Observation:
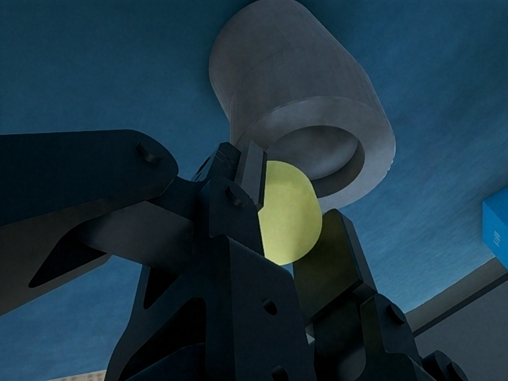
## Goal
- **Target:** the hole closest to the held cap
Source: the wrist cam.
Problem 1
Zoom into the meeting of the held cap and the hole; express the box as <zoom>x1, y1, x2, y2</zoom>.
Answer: <zoom>110, 0, 390, 280</zoom>
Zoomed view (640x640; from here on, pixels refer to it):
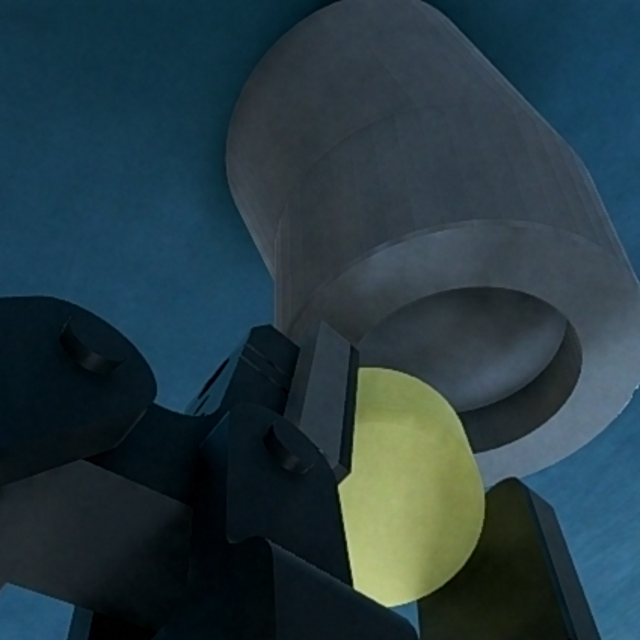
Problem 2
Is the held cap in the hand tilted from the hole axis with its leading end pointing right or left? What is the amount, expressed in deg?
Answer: Left, 2°
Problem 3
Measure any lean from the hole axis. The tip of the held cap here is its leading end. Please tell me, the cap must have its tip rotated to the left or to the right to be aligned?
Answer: To the right.
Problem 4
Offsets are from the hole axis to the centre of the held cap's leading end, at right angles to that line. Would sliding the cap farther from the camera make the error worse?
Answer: Yes
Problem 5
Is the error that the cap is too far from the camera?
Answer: Yes
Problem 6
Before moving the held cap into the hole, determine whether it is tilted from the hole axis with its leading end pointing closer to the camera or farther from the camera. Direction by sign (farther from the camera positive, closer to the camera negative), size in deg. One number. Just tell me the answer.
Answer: 27
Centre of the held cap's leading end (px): (367, 464)
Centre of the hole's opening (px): (461, 380)
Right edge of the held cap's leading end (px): (468, 447)
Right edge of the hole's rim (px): (582, 361)
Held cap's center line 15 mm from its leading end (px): (372, 507)
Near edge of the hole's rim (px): (454, 288)
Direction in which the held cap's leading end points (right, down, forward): [0.00, -0.37, 0.93]
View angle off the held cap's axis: 24°
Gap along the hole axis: 10 mm
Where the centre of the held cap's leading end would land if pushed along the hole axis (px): (362, 417)
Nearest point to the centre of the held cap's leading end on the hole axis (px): (471, 427)
